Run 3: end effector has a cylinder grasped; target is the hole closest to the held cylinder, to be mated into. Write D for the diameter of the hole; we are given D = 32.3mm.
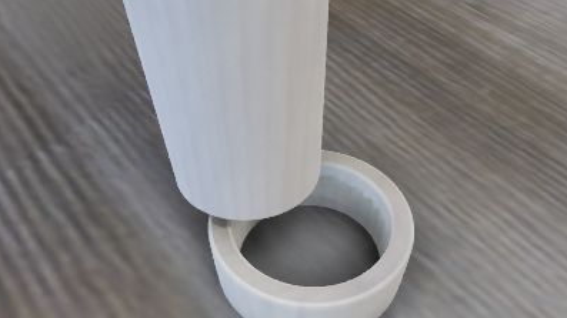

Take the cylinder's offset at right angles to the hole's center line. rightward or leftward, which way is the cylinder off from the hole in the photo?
leftward

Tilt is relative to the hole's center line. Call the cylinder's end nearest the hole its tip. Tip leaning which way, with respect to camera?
Toward the camera.

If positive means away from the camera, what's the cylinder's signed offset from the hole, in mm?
+10.8 mm

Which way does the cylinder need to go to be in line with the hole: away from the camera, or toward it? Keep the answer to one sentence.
It needs to go toward the camera.

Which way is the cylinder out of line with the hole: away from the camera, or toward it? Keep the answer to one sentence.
It is out of line away from the camera.
